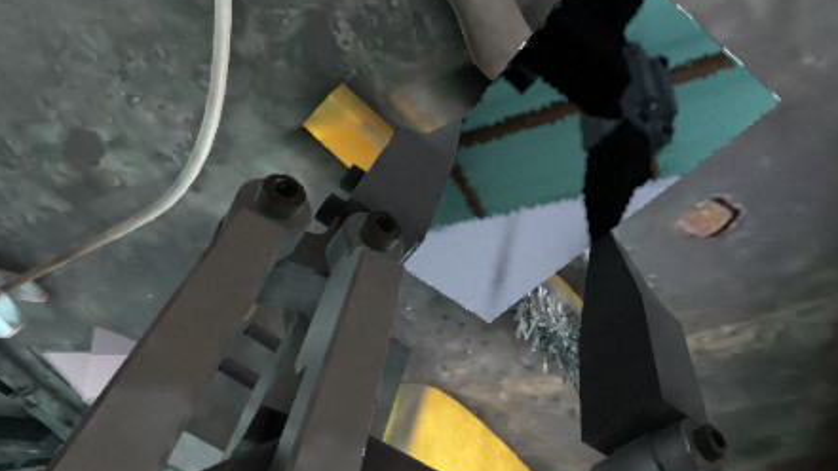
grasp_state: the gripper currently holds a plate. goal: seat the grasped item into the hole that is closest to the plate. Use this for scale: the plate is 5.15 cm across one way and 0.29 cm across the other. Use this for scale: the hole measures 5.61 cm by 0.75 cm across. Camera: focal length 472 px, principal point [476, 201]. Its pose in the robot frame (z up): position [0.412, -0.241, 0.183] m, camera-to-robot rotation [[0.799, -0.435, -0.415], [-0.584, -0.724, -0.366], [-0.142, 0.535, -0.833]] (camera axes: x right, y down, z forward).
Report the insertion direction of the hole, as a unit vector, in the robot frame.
[-0.98, -0.20, 0.00]
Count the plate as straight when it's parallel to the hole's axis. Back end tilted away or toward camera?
toward
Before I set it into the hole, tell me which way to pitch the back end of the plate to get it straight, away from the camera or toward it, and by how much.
Away from the camera by 7°
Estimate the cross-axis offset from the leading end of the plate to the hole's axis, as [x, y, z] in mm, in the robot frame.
[-0.5, 2.5, -1.4]
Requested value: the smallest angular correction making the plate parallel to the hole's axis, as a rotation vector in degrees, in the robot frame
[-1, 4, -6]
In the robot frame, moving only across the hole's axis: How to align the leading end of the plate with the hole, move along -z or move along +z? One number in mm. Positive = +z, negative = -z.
-1
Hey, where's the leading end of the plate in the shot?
[430, 281]
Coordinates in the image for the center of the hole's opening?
[276, 394]
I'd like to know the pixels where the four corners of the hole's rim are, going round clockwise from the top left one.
[226, 355], [330, 417], [323, 432], [216, 369]
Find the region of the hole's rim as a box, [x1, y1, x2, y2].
[216, 355, 330, 432]
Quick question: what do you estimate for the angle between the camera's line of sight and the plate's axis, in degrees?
44
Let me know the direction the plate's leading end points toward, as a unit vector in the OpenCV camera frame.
[-0.57, 0.59, 0.57]
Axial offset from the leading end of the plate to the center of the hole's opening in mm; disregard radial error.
110 mm
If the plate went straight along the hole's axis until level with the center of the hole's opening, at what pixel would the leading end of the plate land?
[279, 400]
